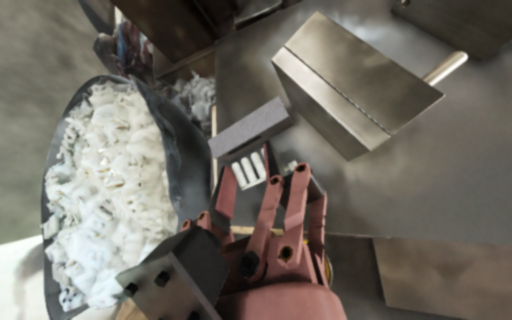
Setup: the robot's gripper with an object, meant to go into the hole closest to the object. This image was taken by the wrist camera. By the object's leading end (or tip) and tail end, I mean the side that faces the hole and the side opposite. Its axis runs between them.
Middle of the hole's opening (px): (244, 145)

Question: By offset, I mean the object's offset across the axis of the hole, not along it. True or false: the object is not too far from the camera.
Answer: True

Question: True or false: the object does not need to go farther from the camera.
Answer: False
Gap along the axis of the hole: 20 mm

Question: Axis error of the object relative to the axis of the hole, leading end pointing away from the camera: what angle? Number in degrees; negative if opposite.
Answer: -4

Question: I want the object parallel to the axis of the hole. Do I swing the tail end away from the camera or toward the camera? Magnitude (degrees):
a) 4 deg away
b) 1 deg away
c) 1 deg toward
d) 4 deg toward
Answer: d
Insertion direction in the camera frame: [-0.39, -0.90, 0.21]
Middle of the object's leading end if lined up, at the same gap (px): (250, 159)
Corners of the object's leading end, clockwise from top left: (230, 164), (265, 146), (267, 146), (233, 164)
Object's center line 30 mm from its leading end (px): (259, 181)
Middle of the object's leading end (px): (248, 156)
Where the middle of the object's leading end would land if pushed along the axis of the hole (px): (242, 140)
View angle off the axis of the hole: 71 deg
